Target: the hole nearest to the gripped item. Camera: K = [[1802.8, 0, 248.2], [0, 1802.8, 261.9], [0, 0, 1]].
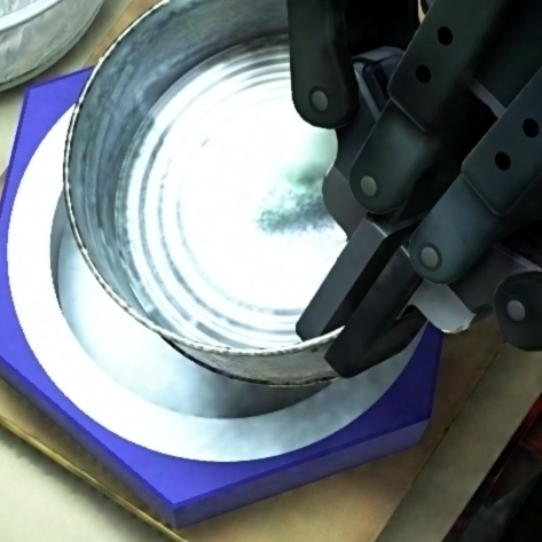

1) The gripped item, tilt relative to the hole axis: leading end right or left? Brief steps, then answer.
Leading end at (290, 205)
30 mm back along its center line: (263, 164)
If it were straight, that would be at (294, 161)
The difference has a component of 31.3 px left
At about 4.73 px/mm, that's 31.3 / 4.73 = 6.6 mm
Its top leans asin(6.6 / 30) = 13° that way, so its leading end points right
Final answer: Right
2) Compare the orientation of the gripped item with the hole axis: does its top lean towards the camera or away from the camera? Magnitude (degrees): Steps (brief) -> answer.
Leading end at (290, 205)
30 mm back along its center line: (263, 164)
If it were straight, that would be at (294, 161)
The difference has a component of 2.5 px towards the camera
At about 4.47 px/mm, that's 2.5 / 4.47 = 0.6 mm
Its top leans asin(0.6 / 30) = 1° that way, so its leading end points away from the camera
Final answer: Towards, 1 deg
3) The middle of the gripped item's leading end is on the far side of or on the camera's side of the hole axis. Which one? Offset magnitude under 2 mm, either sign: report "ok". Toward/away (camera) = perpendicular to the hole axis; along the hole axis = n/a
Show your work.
Leading end at (290, 205), hole at (223, 248)
Gap along the axis ≈ 37.1 mm
Pushed straight in, it lands at (286, 252)
Its miss has a component of 1.9 px towards the camera
Scale that way ≈ 3.88 px/mm
Offset = 1.9 / 3.88 = 0.5 mm
Final answer: ok
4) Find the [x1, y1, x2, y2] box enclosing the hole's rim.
[49, 85, 396, 418]
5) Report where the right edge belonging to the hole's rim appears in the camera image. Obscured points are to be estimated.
(397, 254)
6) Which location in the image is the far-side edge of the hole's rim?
(229, 85)
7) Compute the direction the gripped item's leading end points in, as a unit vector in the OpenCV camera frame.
[0.21, 0.26, 0.94]
